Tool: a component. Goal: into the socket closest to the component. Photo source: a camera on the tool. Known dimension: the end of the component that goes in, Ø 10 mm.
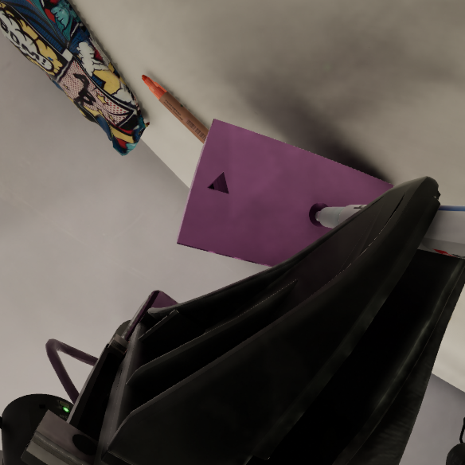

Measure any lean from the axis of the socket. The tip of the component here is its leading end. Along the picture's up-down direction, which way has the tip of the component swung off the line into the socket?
Upward
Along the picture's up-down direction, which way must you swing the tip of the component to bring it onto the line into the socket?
Downward
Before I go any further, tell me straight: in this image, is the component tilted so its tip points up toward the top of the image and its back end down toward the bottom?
Yes
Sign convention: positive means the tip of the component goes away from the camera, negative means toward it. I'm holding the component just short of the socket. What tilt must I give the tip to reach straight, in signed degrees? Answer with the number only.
-3.7
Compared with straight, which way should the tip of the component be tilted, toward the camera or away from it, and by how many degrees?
Toward the camera, 3.7°
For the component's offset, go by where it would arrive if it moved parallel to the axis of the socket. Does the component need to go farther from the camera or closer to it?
Farther from the camera, by 2 mm.
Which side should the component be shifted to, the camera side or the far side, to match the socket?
The far side, 2 mm.
